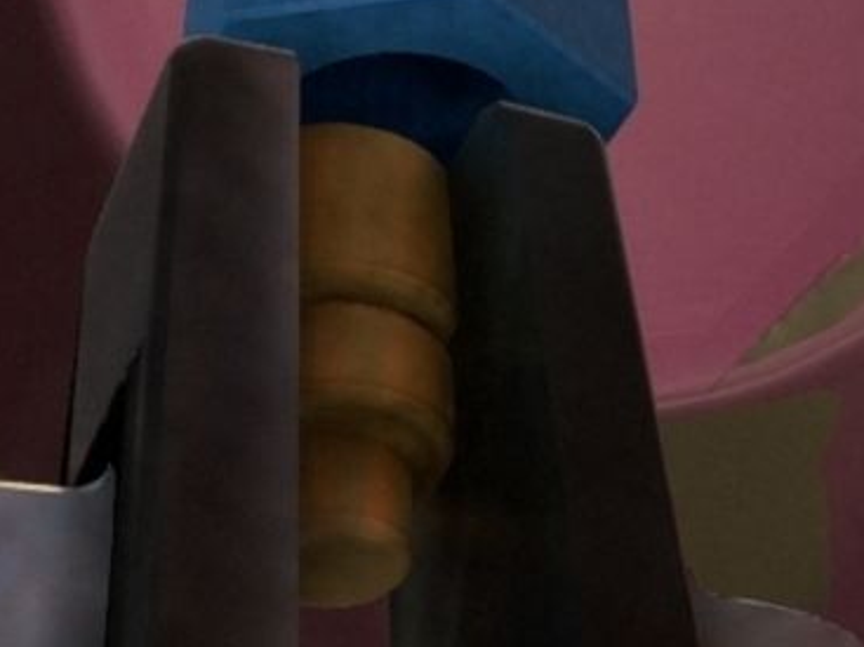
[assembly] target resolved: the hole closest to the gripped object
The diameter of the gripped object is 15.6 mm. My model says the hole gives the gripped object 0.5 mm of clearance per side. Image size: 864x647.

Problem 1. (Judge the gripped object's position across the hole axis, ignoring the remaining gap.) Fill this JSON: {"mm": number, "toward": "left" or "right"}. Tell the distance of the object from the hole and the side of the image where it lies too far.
{"mm": 3.9, "toward": "left"}
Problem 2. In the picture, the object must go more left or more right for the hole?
More right
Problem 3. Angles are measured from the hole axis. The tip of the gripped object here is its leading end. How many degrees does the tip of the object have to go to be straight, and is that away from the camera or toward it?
8°, toward the camera
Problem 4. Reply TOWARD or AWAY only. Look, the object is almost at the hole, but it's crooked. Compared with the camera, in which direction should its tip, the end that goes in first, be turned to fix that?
TOWARD
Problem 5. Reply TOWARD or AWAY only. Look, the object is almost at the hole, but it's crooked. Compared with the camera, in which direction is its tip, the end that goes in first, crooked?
AWAY
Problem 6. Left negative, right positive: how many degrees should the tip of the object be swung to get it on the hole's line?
2°
